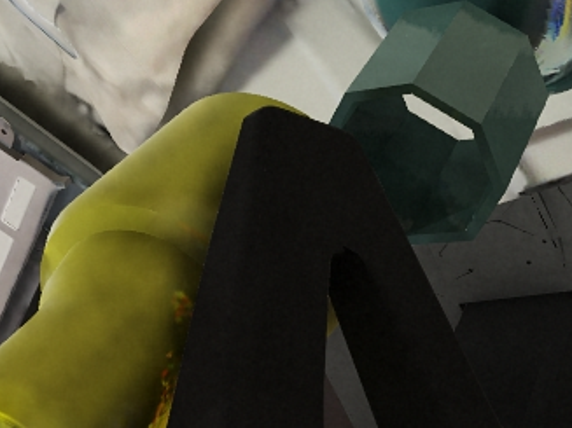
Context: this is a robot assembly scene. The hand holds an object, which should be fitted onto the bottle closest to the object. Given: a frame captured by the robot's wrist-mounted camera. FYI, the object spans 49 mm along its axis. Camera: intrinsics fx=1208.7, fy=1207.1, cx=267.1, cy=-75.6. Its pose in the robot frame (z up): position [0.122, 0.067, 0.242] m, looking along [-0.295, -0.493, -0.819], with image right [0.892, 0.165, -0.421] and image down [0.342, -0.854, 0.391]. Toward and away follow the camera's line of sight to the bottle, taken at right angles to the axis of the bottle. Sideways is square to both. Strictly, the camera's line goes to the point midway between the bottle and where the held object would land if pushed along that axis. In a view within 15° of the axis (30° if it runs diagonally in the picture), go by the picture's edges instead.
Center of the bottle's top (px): (409, 167)
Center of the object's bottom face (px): (270, 201)
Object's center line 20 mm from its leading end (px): (177, 295)
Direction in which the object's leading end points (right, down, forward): [0.48, -0.29, 0.83]

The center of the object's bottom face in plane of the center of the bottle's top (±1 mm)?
No
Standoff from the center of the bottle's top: 13 mm
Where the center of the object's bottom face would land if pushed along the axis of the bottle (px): (313, 142)

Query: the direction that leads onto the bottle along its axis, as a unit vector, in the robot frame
[0.00, 0.00, -1.00]

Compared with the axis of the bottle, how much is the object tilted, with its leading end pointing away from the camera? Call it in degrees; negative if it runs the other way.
3

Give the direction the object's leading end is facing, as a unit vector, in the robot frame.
[0.08, -0.08, -0.99]

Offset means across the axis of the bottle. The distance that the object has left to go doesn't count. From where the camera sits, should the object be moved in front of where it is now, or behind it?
in front

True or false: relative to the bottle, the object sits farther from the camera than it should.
True

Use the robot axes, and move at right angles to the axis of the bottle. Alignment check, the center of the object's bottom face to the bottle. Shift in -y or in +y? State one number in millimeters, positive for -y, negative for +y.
-2

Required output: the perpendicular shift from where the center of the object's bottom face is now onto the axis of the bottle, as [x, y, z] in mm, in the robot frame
[12.4, 2.5, 0.0]

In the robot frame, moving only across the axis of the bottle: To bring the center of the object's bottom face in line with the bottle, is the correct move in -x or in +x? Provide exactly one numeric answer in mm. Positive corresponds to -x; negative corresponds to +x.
-12
